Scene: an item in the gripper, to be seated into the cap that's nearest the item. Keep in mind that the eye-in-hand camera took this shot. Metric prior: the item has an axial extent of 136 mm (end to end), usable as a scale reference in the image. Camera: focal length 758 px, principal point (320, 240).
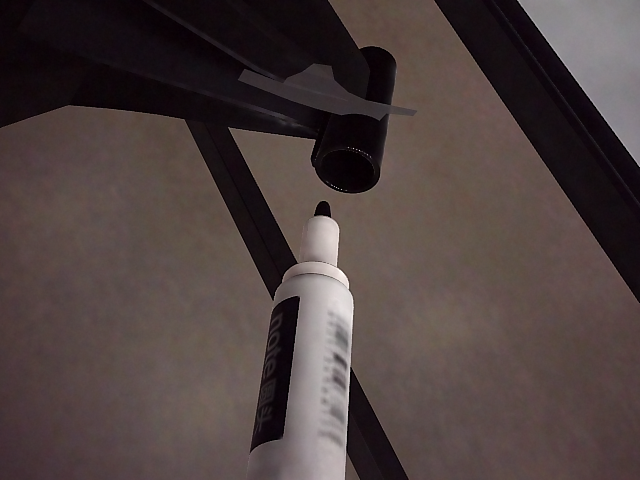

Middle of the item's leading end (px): (324, 202)
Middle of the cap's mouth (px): (346, 171)
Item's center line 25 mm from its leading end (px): (314, 292)
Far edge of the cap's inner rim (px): (342, 189)
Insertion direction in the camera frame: [0.20, -0.76, 0.62]
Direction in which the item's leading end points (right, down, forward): [0.07, -0.71, 0.70]
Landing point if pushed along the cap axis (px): (330, 178)

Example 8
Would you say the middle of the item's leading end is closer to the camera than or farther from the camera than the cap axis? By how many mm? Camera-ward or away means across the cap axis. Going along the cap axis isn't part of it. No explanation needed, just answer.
3.5 mm farther

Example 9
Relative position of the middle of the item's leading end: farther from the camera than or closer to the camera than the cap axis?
Farther

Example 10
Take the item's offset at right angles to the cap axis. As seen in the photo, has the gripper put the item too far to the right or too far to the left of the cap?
It has put it too far to the left.

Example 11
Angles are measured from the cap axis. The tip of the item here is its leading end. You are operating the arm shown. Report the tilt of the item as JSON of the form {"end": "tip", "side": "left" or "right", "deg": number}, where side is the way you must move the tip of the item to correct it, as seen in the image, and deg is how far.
{"end": "tip", "side": "right", "deg": 6}

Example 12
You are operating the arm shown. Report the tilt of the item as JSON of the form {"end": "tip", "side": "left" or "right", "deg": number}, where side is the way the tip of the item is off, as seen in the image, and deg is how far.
{"end": "tip", "side": "left", "deg": 6}

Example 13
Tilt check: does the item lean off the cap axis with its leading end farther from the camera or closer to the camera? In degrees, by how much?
7° farther
